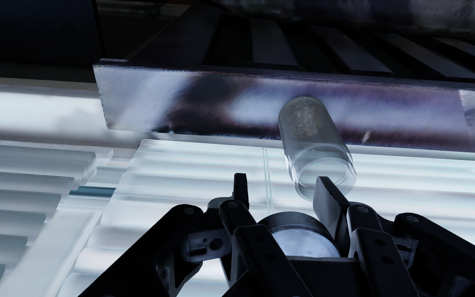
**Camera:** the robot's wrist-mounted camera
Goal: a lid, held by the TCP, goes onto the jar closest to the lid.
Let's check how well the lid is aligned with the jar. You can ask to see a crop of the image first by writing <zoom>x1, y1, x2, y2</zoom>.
<zoom>140, 7, 430, 297</zoom>
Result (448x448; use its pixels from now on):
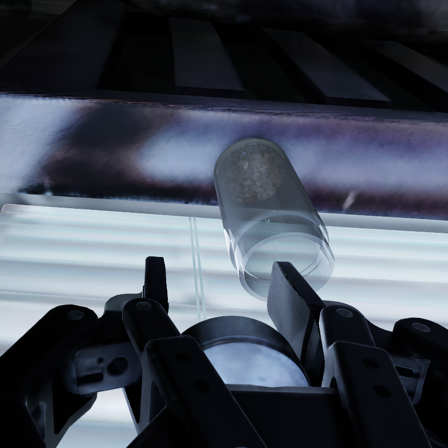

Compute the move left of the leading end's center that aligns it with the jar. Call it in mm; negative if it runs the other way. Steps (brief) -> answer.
Leading end at (228, 378), jar at (286, 270)
Gap along the axis ≈ 50.3 mm
Pushed straight on, it lands at (212, 272)
Its miss has a component of 71.8 px left
Scale that way ≈ 2.48 px/mm
Offset = 71.8 / 2.48 = 29.0 mm
So: -29.0

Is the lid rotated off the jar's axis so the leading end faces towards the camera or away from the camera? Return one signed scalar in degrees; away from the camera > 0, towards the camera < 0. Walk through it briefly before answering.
If it were straight, the lid would be seen about 55° from end-on
It's seen about 36° from end-on
Its tail end leans 55 - 36 = 19° towards the camera, so its leading end points away from the camera
So: 19

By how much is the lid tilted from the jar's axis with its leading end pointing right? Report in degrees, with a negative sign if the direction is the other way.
-7

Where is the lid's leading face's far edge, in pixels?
(246, 435)

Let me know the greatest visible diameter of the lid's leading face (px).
141

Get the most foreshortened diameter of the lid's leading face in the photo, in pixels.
122

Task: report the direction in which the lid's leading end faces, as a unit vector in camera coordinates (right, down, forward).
[0.00, -0.25, 0.97]

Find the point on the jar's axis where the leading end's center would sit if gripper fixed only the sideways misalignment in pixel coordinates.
(324, 376)
